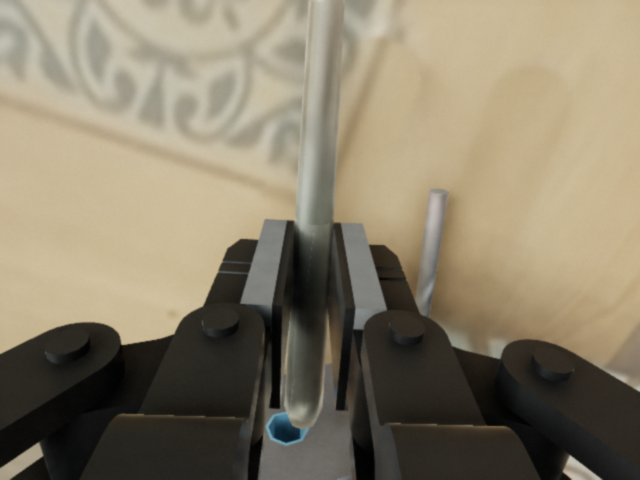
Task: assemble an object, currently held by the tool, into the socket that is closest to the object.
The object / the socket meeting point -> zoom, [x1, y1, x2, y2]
[210, 280, 410, 480]
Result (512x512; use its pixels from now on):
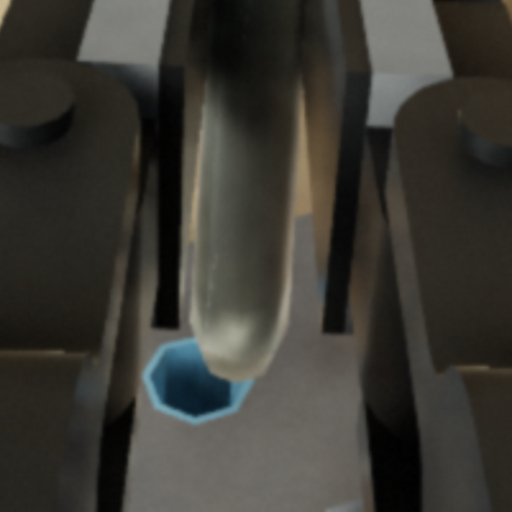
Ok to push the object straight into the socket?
No. Shift the object 4 mm left and 5 mm to the far side. Then slide it straight in.
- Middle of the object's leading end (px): (237, 353)
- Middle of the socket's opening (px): (198, 377)
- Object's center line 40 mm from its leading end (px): (256, 39)
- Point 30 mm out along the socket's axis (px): (208, 167)
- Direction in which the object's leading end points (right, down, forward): [-0.06, 0.91, 0.41]
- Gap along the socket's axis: 9 mm
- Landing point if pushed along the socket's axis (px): (233, 410)
